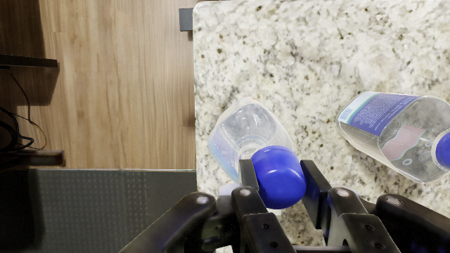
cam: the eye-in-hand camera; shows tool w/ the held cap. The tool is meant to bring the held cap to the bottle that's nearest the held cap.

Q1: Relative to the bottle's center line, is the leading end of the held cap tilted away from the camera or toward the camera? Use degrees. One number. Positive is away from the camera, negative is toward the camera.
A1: -20
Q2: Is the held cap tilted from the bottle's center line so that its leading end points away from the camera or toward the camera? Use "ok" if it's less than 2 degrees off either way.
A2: toward
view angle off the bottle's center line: 17 degrees
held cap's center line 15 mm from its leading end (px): (277, 183)
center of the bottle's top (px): (253, 163)
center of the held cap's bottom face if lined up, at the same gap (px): (255, 174)
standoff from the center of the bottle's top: 22 mm
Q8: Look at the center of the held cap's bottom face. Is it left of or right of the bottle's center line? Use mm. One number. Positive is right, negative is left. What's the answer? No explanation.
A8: 12
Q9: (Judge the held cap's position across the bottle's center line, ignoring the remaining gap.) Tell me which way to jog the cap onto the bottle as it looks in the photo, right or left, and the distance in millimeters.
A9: Left, 12 millimeters
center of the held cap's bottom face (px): (273, 166)
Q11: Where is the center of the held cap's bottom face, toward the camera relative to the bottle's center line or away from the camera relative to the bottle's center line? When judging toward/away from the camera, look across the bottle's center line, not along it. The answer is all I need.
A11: toward
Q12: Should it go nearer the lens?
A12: No
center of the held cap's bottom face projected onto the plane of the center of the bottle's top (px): (269, 156)
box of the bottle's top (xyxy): [234, 145, 272, 181]
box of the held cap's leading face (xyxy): [247, 145, 298, 186]
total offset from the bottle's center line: 12 mm
